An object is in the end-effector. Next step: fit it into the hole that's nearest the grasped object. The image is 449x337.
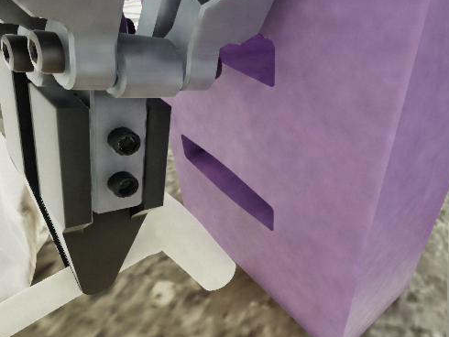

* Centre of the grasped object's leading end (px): [190, 214]
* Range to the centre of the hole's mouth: 14.0 cm
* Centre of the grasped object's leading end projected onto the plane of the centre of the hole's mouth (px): [234, 194]
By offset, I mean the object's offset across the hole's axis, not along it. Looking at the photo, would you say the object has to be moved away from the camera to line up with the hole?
Yes
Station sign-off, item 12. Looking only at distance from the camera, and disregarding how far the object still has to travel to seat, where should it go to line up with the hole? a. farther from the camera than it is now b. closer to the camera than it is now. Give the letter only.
a
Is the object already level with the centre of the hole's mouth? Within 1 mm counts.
No
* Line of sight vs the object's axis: 76°
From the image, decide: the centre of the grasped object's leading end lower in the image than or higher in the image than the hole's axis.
Lower
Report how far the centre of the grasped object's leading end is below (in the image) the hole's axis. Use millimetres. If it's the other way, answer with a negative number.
6.2
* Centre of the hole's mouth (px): [224, 179]
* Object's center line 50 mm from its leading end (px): [9, 315]
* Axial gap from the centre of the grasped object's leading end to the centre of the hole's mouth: 16.7 mm
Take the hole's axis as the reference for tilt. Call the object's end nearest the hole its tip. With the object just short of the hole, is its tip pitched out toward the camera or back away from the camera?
Out toward the camera
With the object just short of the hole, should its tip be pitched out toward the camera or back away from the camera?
Back away from the camera
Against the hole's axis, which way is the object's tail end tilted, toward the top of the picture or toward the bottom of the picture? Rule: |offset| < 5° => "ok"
ok
